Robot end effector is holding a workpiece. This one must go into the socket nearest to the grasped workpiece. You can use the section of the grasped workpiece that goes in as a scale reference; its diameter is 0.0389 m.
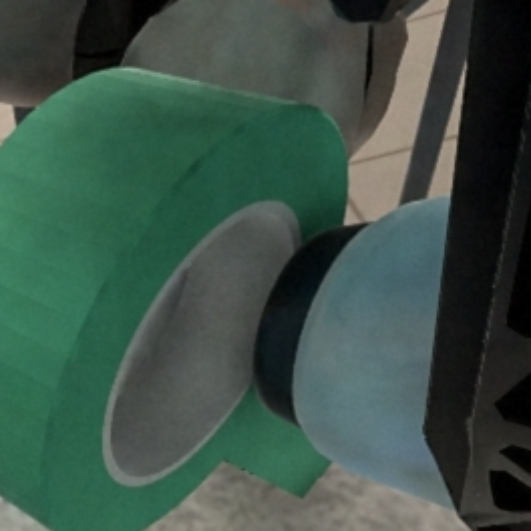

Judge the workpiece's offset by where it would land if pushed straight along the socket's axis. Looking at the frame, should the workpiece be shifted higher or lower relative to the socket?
Lower
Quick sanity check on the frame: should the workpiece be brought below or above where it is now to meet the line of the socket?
Below
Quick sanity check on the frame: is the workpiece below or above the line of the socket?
Above
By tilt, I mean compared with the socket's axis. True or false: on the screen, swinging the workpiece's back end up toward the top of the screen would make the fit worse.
True
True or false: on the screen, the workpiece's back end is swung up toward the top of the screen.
True
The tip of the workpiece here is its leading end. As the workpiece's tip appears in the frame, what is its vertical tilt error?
Tip tilted down
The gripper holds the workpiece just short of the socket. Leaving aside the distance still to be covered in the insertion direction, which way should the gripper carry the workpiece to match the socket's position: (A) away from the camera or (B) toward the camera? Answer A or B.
B
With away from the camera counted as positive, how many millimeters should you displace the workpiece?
-19.5 mm
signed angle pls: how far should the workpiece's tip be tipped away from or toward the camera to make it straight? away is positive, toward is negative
-7°
